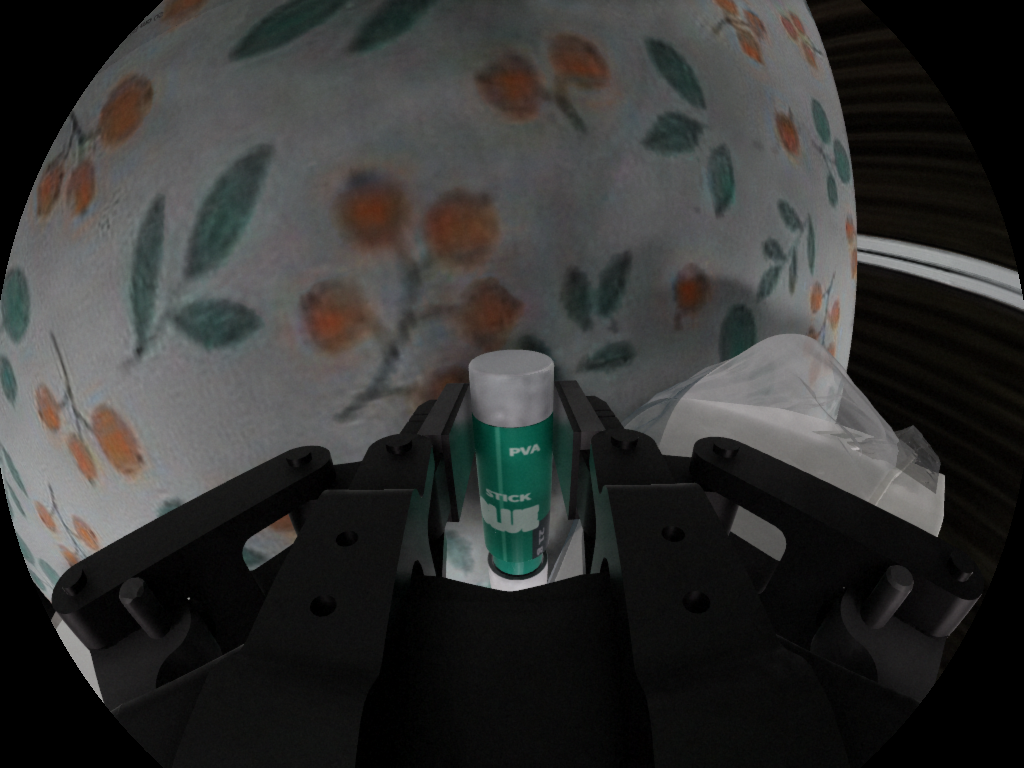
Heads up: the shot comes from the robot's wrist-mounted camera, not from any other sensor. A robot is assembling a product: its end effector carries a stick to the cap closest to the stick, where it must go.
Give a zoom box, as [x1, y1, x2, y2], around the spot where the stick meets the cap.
[410, 400, 630, 620]
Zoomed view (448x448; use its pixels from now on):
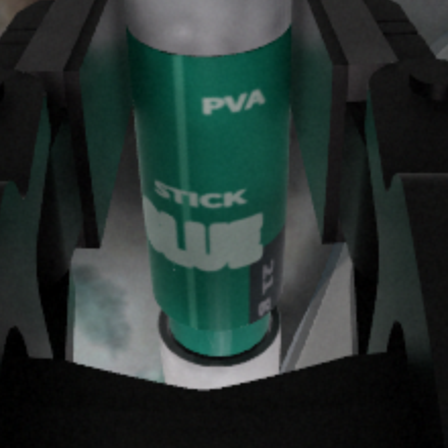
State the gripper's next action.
Move the stick 0.0019 m farther from the camera. Then guide it straight in.
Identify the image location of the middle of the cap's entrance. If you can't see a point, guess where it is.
[219, 320]
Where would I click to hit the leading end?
[219, 318]
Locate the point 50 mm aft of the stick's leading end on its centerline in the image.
[212, 103]
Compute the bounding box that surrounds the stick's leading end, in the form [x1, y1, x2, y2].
[168, 283, 269, 356]
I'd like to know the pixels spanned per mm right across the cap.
5.1
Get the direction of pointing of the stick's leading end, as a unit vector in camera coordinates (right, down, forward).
[0.03, 0.93, 0.37]
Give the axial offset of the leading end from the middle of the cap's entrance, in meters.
0.0026 m
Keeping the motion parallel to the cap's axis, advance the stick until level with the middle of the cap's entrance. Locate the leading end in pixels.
[219, 326]
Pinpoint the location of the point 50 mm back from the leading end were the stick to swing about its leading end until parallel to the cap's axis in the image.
[209, 101]
